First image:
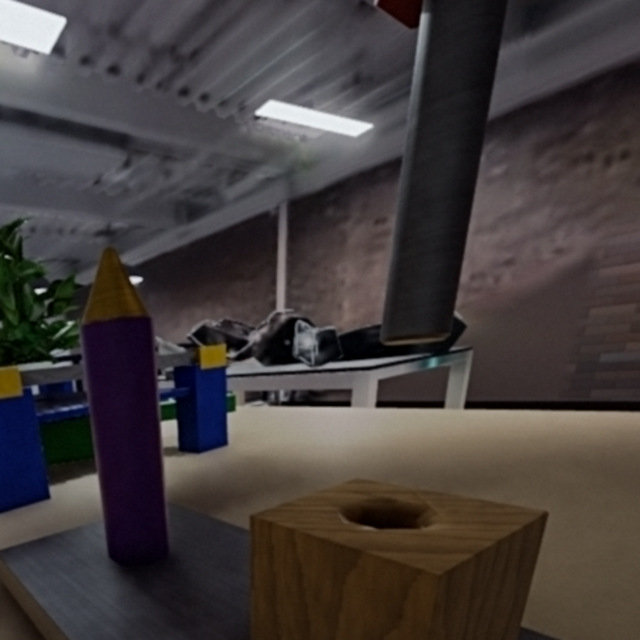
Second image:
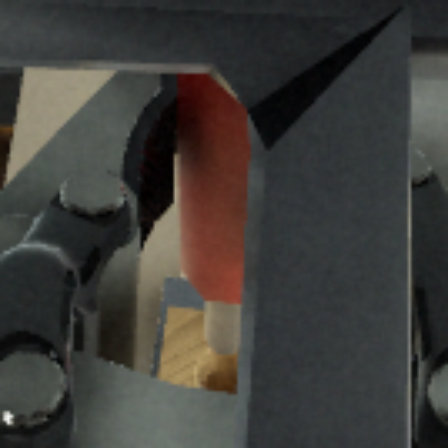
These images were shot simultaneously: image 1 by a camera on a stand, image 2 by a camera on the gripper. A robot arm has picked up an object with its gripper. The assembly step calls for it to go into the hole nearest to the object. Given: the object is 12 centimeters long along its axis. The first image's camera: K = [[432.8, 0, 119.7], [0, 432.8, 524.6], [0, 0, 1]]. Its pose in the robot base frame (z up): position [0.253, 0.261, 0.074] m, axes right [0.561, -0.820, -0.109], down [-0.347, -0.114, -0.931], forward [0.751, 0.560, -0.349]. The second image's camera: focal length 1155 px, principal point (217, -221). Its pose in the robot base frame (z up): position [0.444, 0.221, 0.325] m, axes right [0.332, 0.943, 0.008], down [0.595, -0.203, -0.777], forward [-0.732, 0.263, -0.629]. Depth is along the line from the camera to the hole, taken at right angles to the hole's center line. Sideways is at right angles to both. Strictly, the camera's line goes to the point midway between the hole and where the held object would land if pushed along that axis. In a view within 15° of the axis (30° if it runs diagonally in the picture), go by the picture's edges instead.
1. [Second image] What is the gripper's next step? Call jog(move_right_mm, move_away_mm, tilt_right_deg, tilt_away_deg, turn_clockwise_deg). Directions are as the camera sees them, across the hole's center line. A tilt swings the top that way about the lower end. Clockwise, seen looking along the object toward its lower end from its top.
jog(-0.3, 2.8, 0, 5, 0)
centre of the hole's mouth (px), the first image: (386, 513)
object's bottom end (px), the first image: (413, 341)
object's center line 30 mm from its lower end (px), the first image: (452, 78)
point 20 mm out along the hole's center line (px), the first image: (401, 382)
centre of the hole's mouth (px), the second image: (222, 375)
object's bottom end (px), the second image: (224, 335)
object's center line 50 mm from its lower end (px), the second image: (229, 234)
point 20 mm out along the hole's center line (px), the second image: (223, 334)
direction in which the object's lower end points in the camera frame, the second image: [-0.01, 0.72, 0.70]
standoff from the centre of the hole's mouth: 25 mm
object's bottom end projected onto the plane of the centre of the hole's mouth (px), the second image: (223, 387)
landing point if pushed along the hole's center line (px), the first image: (393, 508)
